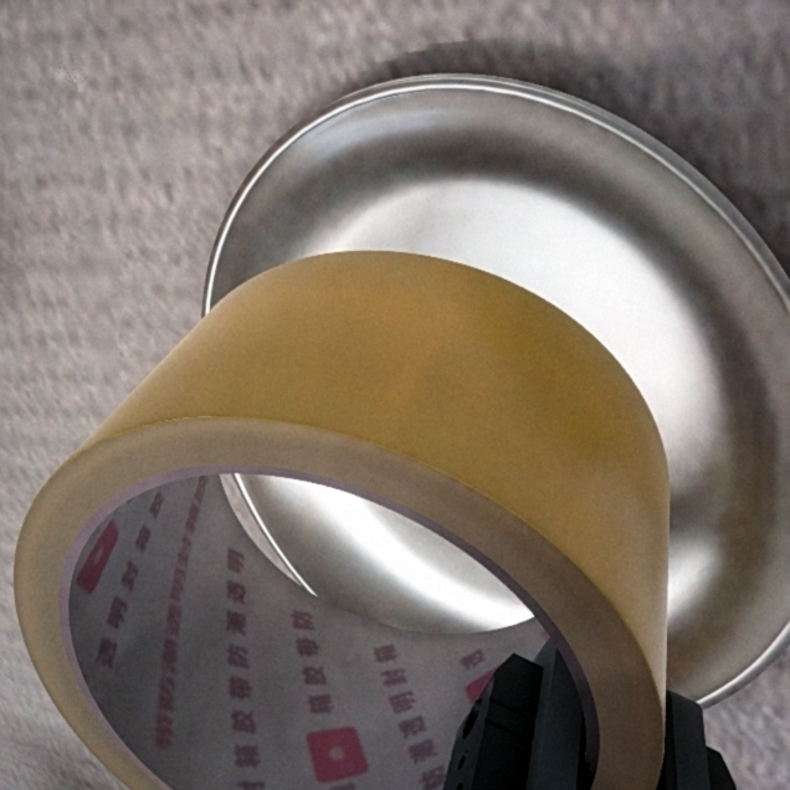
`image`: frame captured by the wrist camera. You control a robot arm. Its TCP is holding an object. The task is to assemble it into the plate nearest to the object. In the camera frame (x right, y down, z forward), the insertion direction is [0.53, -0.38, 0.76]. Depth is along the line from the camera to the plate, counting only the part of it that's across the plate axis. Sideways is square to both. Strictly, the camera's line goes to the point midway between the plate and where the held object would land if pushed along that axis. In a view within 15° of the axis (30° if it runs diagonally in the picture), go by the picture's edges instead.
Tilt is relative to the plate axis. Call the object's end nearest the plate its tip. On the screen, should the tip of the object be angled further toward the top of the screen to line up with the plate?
No
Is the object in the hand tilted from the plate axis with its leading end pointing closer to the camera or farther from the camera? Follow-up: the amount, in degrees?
8° farther
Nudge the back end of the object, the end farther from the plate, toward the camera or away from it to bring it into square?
Away from it
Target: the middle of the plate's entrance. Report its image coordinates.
[463, 440]
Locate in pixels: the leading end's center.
[405, 480]
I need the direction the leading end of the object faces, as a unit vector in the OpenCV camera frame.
[0.25, -0.50, 0.83]
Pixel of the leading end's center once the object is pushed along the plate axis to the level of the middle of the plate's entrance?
[459, 434]
